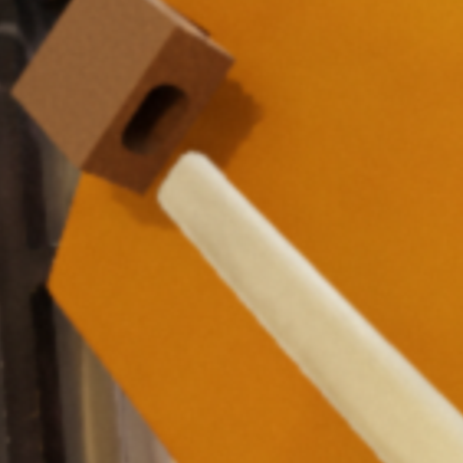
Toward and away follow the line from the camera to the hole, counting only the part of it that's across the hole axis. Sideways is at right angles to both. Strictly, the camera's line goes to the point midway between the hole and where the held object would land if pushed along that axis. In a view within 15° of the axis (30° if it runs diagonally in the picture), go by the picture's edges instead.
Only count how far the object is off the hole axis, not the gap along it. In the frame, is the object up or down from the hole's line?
It's down from the line in the frame.

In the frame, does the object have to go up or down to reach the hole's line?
It has to go up in the frame.
